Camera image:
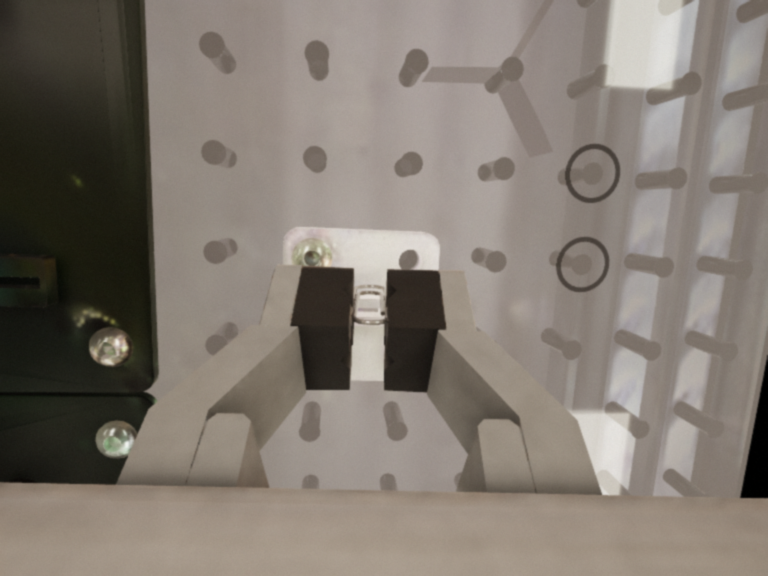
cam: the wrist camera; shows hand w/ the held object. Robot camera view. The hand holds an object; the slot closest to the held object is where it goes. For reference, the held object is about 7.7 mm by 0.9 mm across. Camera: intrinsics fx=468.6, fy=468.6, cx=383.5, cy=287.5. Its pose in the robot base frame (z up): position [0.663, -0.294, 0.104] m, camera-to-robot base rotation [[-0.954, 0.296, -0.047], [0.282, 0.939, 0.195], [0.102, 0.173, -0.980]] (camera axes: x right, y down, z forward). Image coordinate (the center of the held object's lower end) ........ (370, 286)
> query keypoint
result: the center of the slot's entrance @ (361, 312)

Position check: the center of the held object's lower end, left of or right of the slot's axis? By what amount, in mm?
2.1 mm right
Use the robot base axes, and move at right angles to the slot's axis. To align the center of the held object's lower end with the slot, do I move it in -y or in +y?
+y
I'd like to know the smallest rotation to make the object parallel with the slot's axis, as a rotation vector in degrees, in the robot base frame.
[-1, -5, 0]
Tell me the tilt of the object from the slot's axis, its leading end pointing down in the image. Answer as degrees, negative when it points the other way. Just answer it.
0
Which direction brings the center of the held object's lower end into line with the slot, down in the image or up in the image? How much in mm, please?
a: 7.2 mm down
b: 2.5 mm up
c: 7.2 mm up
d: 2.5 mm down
a
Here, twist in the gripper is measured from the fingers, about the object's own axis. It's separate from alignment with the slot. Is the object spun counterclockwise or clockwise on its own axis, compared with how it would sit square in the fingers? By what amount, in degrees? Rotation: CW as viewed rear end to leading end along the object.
1 degree counterclockwise
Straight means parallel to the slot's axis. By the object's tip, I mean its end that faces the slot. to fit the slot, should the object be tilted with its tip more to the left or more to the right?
left
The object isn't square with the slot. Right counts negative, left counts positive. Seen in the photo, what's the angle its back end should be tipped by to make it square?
-5°
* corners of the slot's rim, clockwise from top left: (341, 307), (381, 308), (380, 317), (341, 316)
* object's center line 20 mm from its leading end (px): (369, 304)
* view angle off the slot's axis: 13 degrees
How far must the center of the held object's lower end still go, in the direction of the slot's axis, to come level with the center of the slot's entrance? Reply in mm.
Hard to tell from nearly end-on: roughly 0 to 10 mm. A side view would settle it.
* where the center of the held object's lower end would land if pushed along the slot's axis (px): (369, 283)
